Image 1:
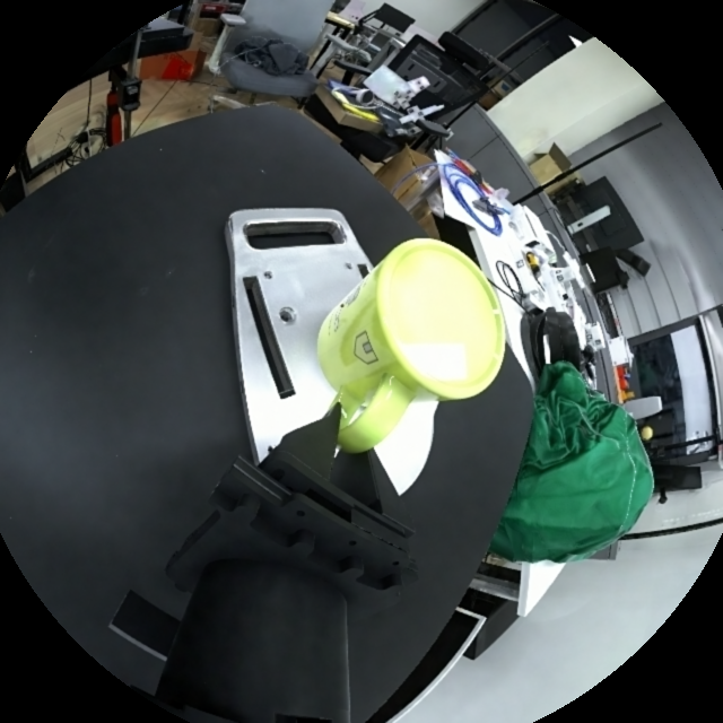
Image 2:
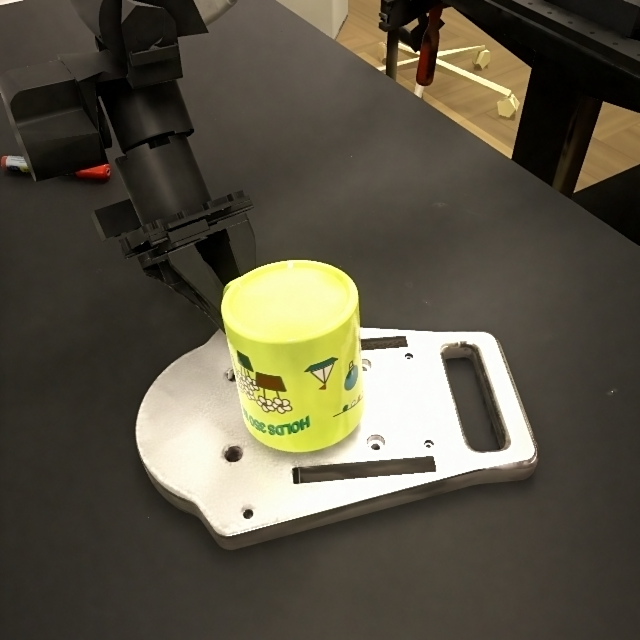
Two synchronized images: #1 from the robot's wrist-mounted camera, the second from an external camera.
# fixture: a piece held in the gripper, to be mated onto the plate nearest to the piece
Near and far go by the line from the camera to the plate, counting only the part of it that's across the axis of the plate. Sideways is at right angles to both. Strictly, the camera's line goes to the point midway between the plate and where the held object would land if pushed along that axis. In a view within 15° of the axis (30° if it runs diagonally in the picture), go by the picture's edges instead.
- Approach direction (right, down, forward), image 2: [0.03, 0.68, 0.73]
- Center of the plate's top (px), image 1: (338, 340)
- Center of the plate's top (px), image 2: (328, 404)
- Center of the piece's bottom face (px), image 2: (303, 405)
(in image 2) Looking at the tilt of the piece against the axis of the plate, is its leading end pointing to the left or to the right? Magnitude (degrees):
2° right
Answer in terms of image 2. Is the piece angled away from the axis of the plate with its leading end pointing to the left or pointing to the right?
Right
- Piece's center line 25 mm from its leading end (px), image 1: (385, 343)
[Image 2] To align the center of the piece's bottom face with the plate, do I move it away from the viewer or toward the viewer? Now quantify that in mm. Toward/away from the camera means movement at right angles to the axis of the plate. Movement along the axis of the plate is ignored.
12.5 mm away
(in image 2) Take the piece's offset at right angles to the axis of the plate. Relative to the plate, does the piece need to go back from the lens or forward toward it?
Back from the lens, 12.5 mm.
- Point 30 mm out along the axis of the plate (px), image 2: (327, 380)
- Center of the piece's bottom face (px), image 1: (370, 351)
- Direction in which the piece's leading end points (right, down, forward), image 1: [-0.40, 0.17, 0.90]
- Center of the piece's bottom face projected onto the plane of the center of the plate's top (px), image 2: (305, 420)
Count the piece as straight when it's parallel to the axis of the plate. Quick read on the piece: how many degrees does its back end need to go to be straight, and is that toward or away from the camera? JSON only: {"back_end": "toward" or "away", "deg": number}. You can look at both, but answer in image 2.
{"back_end": "toward", "deg": 9}
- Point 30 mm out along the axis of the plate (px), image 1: (357, 327)
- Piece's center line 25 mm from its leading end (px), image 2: (300, 380)
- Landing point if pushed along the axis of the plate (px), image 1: (358, 357)
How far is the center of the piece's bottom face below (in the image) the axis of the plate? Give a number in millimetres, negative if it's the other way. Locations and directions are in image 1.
+20.1
